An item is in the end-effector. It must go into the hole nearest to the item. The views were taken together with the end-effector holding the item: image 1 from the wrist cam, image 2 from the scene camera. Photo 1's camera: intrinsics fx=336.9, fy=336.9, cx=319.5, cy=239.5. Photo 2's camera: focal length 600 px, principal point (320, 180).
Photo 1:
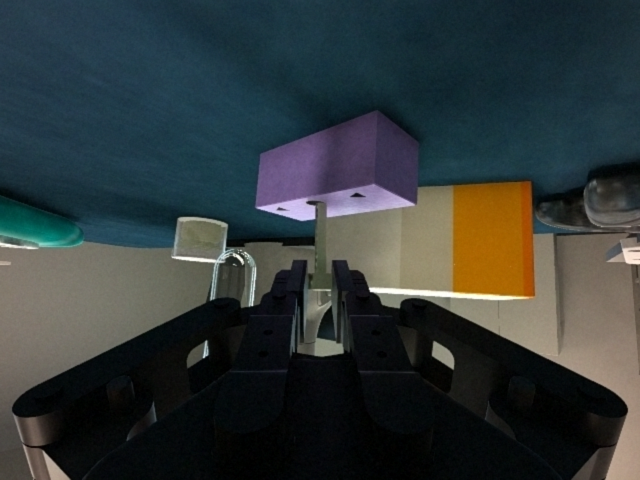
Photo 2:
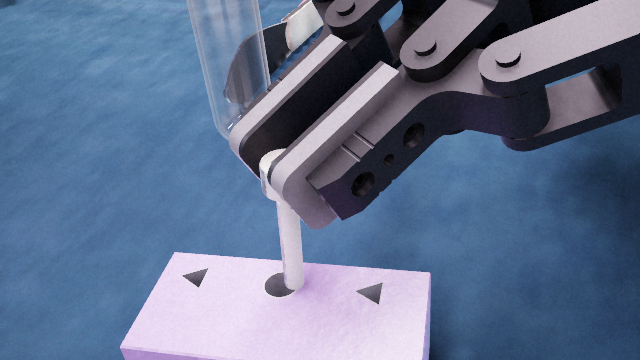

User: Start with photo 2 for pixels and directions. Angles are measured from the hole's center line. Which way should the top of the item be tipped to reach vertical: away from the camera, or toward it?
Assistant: away
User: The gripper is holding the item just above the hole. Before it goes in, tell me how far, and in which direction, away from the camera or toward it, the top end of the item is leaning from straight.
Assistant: 2 degrees, toward the camera
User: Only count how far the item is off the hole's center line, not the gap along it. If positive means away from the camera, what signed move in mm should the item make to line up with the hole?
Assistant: +1 mm
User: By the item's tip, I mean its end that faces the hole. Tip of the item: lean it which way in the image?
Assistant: Right
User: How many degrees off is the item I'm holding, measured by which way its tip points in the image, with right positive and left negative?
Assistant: -3°
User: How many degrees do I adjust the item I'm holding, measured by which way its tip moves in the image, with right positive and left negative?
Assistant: 3°
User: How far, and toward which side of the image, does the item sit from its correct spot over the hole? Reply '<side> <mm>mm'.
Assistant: right 4mm
